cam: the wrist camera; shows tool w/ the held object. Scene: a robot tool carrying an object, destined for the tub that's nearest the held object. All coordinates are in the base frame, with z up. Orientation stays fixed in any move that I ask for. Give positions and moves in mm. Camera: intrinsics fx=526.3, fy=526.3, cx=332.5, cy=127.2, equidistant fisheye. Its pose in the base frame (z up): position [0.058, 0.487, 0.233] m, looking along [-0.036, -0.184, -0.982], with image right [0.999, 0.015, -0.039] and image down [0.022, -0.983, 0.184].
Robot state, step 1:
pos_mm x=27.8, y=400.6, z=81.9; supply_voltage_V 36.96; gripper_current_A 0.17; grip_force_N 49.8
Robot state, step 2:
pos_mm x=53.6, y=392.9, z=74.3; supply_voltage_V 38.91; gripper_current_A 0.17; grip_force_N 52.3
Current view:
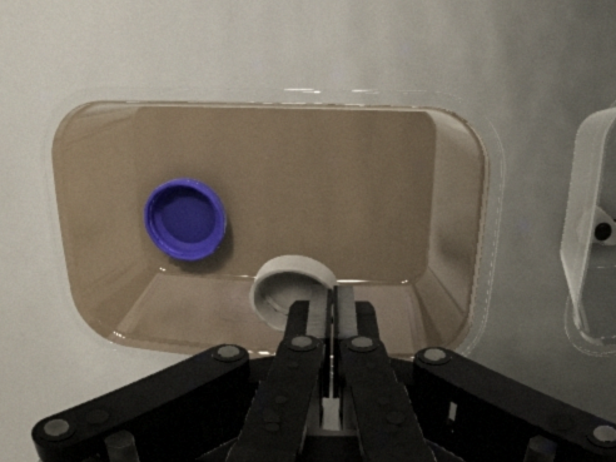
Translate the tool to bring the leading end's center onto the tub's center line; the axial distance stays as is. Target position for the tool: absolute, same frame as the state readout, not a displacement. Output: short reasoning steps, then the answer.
Now at x=53.6, y=392.9, z=74.3
Move by x=-15.6, y=12.7, z=0.0
x: 53.6 - 15.6 = 38.0
y: 392.9 + 12.7 = 405.6
z: 74.3 + 0.0 = 74.3
Answer: x=38.0, y=405.6, z=74.3

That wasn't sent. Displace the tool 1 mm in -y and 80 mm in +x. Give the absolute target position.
x=133.6, y=391.9, z=74.3

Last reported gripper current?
0.17 A
